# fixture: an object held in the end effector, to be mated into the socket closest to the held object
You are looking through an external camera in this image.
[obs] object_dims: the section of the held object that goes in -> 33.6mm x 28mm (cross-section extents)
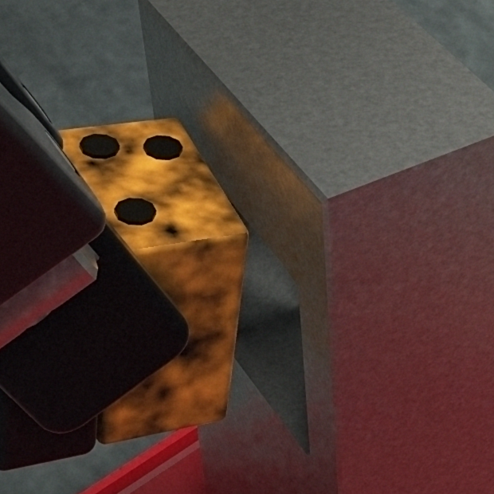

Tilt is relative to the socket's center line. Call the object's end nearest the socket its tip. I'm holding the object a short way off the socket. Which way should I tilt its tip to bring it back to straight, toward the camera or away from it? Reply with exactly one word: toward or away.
toward
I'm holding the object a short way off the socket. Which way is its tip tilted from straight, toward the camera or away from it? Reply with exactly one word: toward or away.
away
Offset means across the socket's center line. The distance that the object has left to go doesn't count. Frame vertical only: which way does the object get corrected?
Toward the bottom
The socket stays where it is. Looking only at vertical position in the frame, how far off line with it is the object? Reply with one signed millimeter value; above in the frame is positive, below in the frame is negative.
+8.6 mm
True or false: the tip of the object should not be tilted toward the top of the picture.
False
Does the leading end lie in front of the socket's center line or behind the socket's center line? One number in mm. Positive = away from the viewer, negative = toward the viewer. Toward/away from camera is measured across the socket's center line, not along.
-4.0
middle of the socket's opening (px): (256, 313)
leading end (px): (203, 268)
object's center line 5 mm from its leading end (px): (168, 273)
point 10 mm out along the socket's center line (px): (191, 339)
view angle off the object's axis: 72°
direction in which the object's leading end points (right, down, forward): [0.87, -0.14, 0.47]
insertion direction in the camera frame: [0.84, -0.34, 0.42]
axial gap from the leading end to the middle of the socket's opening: 5.7 mm
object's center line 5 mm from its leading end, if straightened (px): (170, 281)
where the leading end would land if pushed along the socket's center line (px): (241, 253)
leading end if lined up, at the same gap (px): (219, 328)
